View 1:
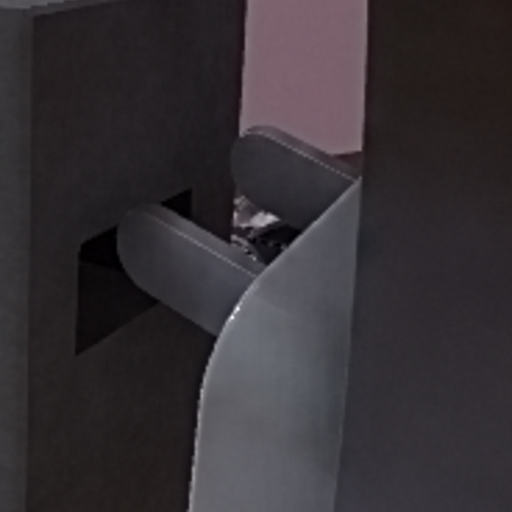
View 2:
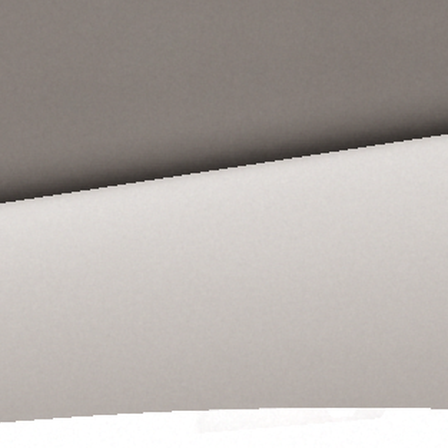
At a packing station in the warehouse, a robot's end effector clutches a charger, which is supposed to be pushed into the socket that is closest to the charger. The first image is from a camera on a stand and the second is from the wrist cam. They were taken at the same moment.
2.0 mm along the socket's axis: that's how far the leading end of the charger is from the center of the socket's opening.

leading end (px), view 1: (179, 189)
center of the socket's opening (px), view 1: (137, 266)
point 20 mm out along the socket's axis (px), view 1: (411, 336)
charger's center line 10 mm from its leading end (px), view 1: (302, 250)
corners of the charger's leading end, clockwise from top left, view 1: (115, 203), (239, 114), (233, 177), (112, 270)
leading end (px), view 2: (251, 422)
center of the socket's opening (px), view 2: (279, 392)
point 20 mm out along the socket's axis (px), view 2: (242, 162)
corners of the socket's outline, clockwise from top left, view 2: (180, 368), (382, 350), (386, 418), (172, 436)
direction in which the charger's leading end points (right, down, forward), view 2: [0.03, 0.96, 0.27]
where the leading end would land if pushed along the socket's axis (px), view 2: (255, 444)
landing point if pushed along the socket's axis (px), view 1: (153, 184)
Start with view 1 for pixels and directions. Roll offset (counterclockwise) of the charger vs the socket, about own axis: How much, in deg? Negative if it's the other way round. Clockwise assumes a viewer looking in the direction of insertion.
16
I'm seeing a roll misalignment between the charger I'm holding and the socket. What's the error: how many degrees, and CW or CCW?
16° CCW
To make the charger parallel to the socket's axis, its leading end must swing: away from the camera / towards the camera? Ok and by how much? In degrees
towards, 1°
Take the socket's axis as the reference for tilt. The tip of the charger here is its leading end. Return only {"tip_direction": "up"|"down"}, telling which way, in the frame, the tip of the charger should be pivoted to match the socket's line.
{"tip_direction": "down"}
